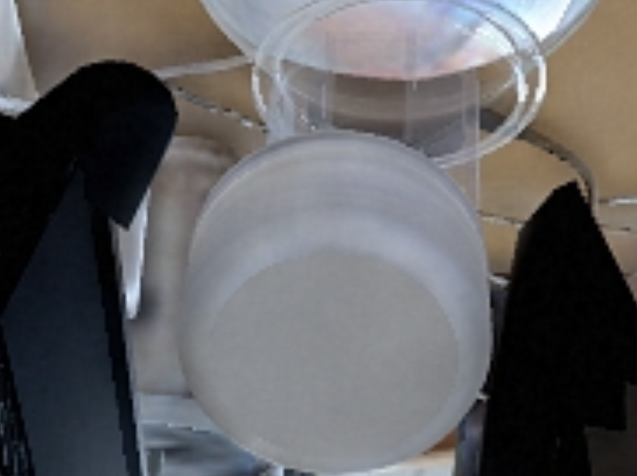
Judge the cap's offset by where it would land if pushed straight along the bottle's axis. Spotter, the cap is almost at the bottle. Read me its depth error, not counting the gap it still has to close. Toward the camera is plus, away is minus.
+6 mm
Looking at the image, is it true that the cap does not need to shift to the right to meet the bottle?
No
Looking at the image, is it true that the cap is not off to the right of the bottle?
Yes
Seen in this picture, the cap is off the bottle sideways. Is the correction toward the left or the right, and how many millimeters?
Toward the right, 3 mm
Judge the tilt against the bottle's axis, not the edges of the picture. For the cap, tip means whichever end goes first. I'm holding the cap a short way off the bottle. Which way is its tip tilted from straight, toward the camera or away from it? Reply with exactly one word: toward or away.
away
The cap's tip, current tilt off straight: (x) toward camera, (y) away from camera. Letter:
y
